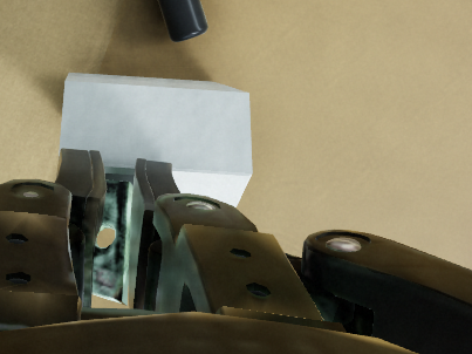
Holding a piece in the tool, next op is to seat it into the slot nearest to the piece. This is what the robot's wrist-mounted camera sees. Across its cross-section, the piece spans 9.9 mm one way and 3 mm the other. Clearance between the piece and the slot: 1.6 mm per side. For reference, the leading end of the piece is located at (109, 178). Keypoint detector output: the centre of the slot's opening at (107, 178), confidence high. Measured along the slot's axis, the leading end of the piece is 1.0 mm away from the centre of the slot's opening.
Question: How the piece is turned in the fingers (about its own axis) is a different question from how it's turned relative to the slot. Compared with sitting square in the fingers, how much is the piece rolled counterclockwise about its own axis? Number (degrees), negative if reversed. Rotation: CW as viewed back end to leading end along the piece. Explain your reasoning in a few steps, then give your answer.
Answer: Across its leading end, its midline runs from (87, 179) to (131, 177)
Square in the fingers, that would run from (85, 176) to (132, 180)
So it's rolled about 21° counterclockwise
So: 21
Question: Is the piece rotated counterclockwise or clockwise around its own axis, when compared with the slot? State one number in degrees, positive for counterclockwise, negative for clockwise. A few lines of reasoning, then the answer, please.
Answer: Across its leading end, its midline runs from (87, 179) to (131, 177)
Matched to the slot, that would run from (85, 176) to (132, 180)
So it's rolled about 20° counterclockwise
So: 20
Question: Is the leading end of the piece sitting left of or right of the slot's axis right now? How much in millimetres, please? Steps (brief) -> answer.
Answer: Leading end at (109, 178), slot at (107, 178)
Gap along the axis ≈ 1.0 mm
Pushed straight in, it lands at (109, 174)
Its miss has a component of 1.1 px right
Scale that way ≈ 4.75 px/mm
Offset = 1.1 / 4.75 = 0.2 mm
So: 0.2 mm right
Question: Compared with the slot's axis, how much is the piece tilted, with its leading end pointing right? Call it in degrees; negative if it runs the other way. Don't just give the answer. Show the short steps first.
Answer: Leading end at (109, 178)
20 mm back along its center line: (103, 275)
If it were straight, that would be at (104, 274)
The difference has a component of 0.8 px left
At about 5.08 px/mm, that's 0.8 / 5.08 = 0.2 mm
Its back end leans asin(0.2 / 20) = 1° that way, so its leading end points right
So: 1
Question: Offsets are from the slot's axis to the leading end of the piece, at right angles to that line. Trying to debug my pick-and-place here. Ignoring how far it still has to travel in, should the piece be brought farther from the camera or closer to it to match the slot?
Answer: Farther
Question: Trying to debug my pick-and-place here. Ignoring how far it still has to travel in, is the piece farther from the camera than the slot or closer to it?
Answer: Closer
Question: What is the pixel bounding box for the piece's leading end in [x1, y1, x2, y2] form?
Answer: [84, 174, 133, 182]
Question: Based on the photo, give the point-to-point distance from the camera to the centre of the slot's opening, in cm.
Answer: 18.8 cm
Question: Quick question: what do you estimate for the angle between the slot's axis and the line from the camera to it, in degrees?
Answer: 68
